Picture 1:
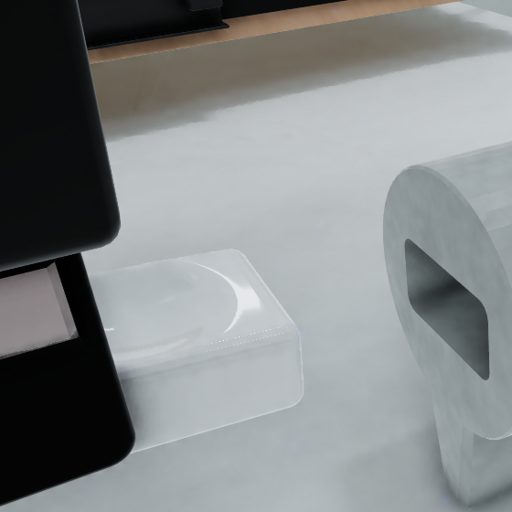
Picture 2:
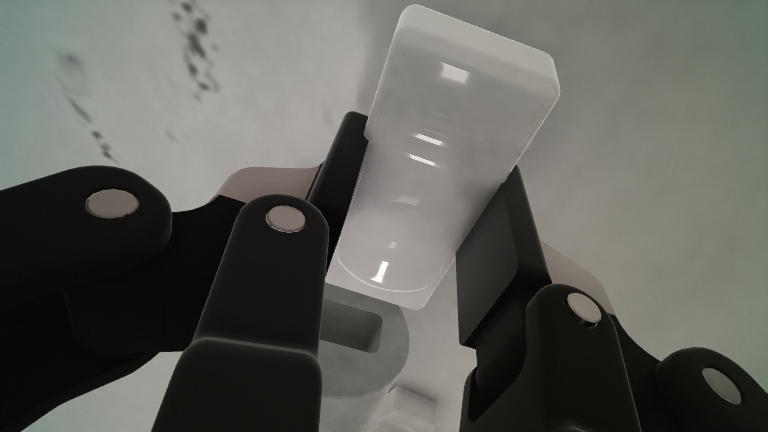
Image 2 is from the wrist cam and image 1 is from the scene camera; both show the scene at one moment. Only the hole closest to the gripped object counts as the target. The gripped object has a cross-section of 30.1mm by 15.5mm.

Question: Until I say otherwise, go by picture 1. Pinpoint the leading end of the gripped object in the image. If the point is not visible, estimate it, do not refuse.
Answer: x=274, y=320
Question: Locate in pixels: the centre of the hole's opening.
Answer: x=444, y=306
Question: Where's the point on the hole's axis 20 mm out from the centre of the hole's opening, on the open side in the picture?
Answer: x=342, y=341
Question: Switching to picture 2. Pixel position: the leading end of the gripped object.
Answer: x=373, y=278
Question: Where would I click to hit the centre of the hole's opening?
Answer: x=337, y=322
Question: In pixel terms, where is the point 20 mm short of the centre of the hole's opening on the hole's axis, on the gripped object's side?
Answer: x=353, y=283
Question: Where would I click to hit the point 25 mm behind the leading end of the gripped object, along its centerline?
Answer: x=401, y=219
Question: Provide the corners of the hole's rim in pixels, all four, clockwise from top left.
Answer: x=298, y=291, x=383, y=315, x=379, y=355, x=285, y=330
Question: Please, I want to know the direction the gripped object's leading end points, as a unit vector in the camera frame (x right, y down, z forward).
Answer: [-0.28, 0.68, 0.68]
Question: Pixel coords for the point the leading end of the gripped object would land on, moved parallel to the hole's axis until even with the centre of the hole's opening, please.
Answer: x=346, y=339
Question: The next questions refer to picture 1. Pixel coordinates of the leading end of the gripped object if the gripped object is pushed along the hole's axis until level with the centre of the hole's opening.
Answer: x=432, y=270
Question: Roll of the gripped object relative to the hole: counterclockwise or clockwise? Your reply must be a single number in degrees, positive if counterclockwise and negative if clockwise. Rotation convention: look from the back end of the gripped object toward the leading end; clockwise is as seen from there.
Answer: -2
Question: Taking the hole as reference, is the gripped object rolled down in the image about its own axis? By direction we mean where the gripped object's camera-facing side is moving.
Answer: yes
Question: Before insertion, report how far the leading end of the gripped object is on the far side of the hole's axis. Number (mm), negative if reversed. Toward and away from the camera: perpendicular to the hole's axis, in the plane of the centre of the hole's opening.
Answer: 0.1
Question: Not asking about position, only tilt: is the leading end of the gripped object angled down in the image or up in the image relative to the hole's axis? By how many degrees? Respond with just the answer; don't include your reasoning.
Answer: 5° down
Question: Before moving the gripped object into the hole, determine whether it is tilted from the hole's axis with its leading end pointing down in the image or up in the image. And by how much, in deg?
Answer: 5° down
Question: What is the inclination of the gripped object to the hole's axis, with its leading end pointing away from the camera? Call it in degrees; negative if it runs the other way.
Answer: 5
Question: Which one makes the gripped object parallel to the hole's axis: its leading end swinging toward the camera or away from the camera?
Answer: toward
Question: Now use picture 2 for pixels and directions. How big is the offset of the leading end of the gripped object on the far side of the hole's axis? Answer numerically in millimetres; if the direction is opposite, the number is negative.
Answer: -4.8
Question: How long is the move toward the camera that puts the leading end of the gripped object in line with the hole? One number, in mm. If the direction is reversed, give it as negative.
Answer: -4.8
